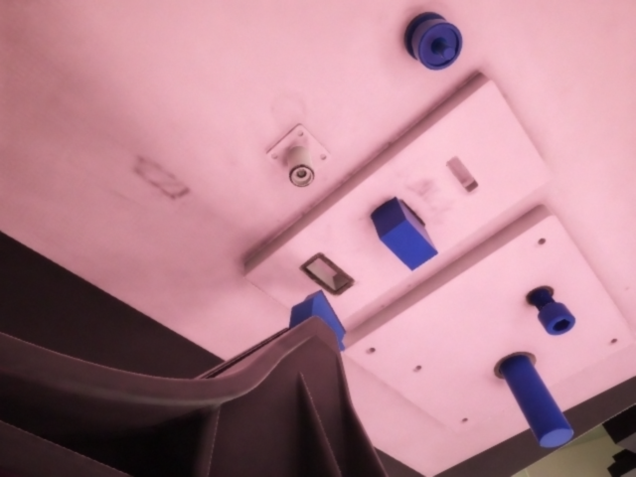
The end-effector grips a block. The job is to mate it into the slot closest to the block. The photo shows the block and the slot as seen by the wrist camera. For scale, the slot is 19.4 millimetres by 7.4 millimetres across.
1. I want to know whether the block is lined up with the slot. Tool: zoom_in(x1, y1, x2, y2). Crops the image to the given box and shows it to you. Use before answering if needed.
zoom_in(270, 240, 390, 360)
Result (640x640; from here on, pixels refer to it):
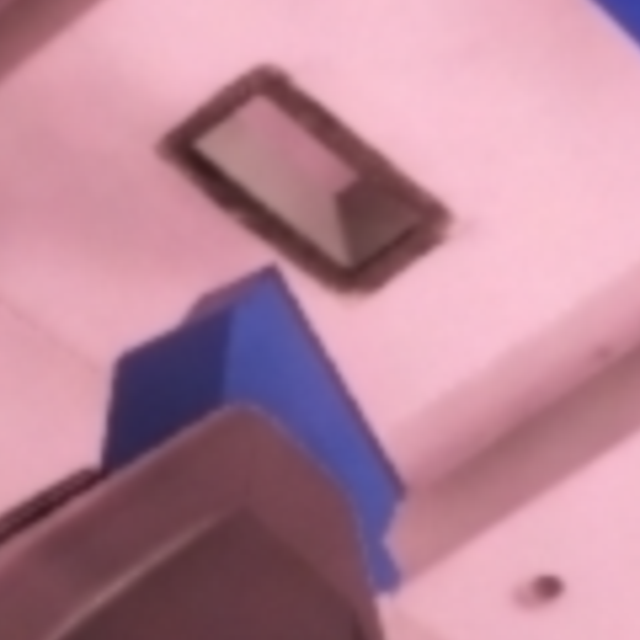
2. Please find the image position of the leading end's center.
(302, 393)
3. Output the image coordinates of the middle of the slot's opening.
(307, 188)
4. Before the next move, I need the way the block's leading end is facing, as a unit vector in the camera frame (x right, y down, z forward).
[0.27, -0.28, 0.92]
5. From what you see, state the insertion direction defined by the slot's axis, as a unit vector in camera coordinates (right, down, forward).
[-0.10, -0.58, 0.81]
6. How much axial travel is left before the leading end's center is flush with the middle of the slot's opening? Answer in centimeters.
2.32 cm
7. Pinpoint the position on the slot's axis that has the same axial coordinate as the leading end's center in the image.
(347, 404)
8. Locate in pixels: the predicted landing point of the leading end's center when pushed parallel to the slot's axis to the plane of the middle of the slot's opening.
(266, 177)
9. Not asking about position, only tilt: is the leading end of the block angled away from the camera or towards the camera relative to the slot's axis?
Away
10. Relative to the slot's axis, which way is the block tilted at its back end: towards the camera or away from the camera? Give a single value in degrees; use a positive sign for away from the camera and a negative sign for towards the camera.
-22
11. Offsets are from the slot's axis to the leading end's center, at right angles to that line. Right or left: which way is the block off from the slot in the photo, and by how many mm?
Left, 2.9 mm
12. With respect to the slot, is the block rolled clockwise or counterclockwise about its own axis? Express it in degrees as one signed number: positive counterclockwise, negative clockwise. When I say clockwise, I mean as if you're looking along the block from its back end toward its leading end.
-9
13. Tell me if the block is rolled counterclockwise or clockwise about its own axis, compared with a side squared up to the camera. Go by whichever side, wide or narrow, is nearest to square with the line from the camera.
Clockwise
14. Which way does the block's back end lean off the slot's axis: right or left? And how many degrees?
Left, 18°
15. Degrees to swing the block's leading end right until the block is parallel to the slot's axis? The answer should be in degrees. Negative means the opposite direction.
-18
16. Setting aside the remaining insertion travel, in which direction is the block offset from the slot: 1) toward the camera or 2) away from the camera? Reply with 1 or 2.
1
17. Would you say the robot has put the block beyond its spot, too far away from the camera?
No
